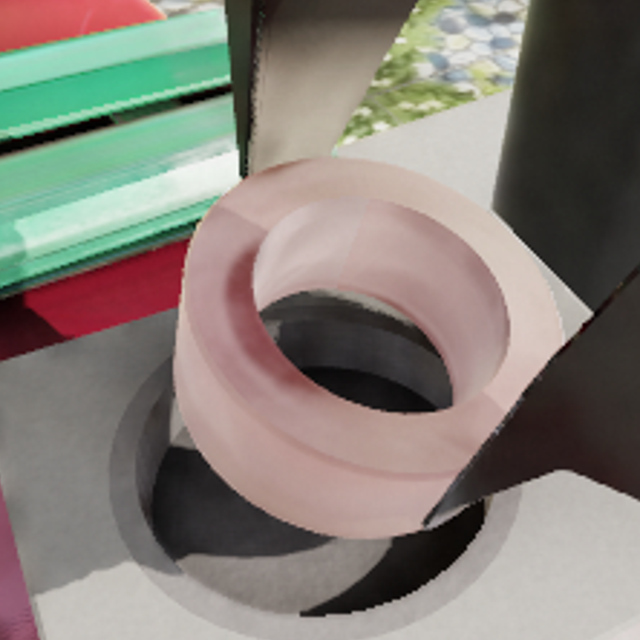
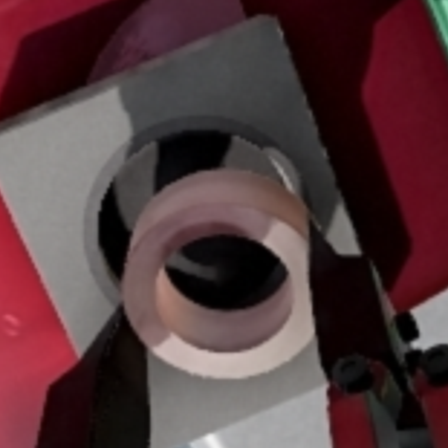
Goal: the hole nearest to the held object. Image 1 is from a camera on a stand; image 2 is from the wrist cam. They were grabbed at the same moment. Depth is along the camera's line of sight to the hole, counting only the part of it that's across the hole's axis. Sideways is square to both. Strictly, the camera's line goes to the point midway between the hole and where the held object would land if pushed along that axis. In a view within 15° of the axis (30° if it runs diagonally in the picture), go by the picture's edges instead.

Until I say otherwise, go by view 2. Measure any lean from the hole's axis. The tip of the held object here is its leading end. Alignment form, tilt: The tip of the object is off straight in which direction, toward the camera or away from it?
The tip is off straight by 8.7° toward the camera.
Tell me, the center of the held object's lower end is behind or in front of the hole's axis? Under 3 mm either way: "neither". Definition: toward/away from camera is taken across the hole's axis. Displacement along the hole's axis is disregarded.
behind
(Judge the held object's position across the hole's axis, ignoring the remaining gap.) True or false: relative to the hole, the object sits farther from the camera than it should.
True
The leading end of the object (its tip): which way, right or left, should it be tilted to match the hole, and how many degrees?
Left, 13.9°
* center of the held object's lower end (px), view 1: [346, 380]
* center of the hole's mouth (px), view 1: [317, 446]
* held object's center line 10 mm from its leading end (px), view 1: [369, 333]
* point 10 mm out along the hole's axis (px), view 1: [315, 396]
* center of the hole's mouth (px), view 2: [200, 231]
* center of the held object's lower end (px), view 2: [226, 256]
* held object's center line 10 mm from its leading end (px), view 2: [225, 279]
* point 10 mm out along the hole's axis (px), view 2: [205, 242]
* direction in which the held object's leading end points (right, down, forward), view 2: [0.03, -0.48, 0.88]
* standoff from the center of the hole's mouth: 6.8 mm
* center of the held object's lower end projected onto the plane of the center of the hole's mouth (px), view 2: [222, 247]
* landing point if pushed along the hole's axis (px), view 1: [346, 414]
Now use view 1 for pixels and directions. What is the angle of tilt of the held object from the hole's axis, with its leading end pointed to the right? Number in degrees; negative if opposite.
-14.1
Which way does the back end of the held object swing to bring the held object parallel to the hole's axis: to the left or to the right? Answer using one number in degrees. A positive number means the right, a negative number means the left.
-14.1
